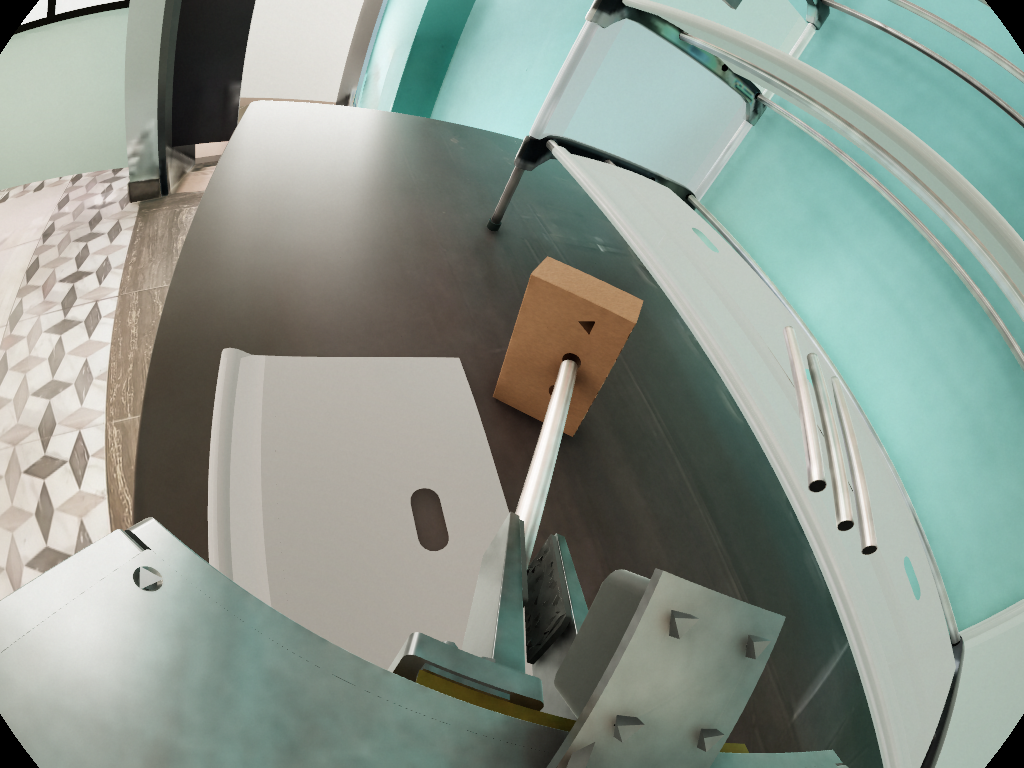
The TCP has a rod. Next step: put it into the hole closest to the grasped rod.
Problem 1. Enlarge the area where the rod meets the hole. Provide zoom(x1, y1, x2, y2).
zoom(520, 320, 620, 420)
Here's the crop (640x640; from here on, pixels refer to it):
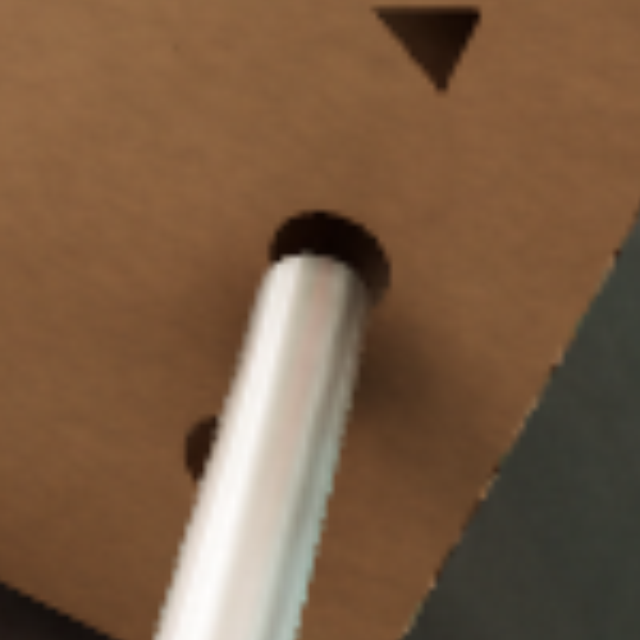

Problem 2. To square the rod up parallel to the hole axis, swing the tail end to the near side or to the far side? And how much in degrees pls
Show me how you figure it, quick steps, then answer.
Leading end at [314, 302]
50 mm back along its center line: [231, 616]
If it were straight, that would be at [143, 625]
The difference has a component of 43.0 px to the near side
At about 7.96 px/mm, that's 43.0 / 7.96 = 5.4 mm
Its tail end leans asin(5.4 / 50) = 6° that way, so its leading end points to the far side
Answer: Far side, 6°

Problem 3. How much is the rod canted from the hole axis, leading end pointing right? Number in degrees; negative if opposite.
-7

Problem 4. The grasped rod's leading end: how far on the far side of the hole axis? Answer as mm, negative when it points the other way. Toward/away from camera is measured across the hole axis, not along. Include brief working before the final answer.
Leading end at [314, 302], hole at [329, 265]
Gap along the axis ≈ 1.4 mm
Pushed straight in, it lands at [318, 294]
Its miss has a component of 31.7 px to the far side
Scale that way ≈ 7.75 px/mm
Offset = 31.7 / 7.75 = 4.1 mm
Answer: 4.1

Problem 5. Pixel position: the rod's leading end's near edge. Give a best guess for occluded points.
[336, 259]

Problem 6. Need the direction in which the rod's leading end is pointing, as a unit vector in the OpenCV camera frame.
[0.25, -0.57, 0.78]

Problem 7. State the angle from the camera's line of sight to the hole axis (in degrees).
38°

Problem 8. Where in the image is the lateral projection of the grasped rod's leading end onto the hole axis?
[325, 272]

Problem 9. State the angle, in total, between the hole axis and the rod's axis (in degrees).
10°
